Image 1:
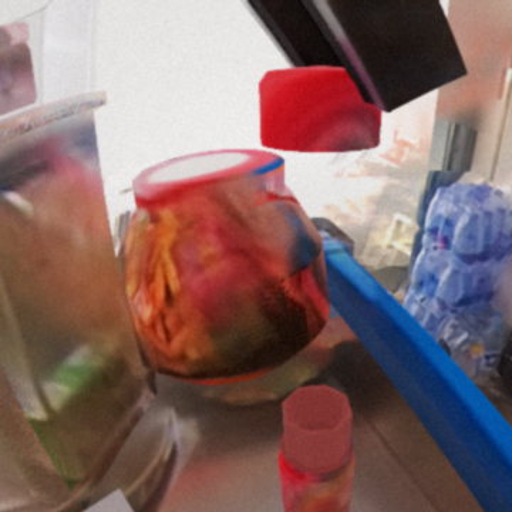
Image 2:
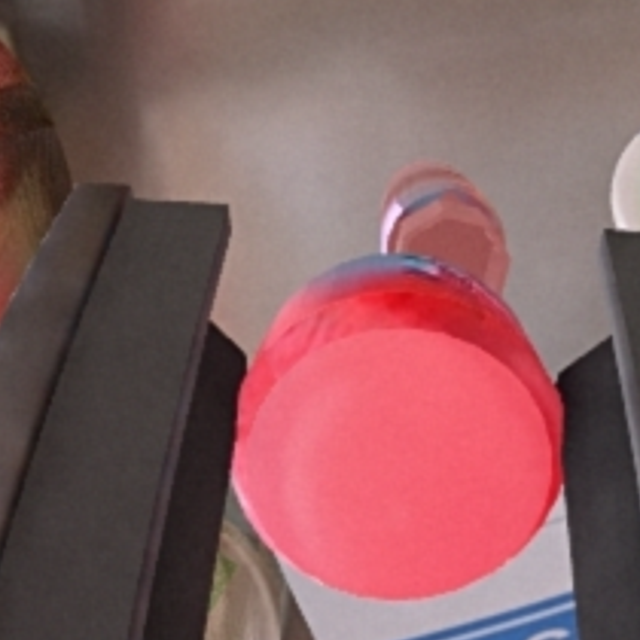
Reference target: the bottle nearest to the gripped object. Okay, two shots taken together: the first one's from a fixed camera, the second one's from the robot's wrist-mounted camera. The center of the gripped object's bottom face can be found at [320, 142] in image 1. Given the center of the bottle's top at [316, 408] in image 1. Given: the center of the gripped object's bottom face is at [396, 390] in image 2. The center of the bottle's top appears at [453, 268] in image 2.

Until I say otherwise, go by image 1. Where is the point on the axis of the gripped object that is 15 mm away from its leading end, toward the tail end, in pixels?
[321, 86]
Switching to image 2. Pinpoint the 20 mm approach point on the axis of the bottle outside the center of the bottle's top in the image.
[462, 292]
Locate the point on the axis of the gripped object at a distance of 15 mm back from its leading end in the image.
[398, 452]
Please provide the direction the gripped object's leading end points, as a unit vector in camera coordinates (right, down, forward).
[-0.02, -0.24, 0.97]
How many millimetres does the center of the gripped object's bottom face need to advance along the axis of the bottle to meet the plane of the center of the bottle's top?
81 mm
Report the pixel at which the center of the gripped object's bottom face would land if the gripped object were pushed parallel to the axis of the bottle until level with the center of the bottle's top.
[389, 245]
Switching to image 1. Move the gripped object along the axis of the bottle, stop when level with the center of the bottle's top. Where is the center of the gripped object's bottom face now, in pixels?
[316, 380]
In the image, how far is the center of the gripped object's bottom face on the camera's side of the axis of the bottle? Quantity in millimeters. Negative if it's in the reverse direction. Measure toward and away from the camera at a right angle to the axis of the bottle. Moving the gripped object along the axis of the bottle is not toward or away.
-14
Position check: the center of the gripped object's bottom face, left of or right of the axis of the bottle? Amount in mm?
0 mm
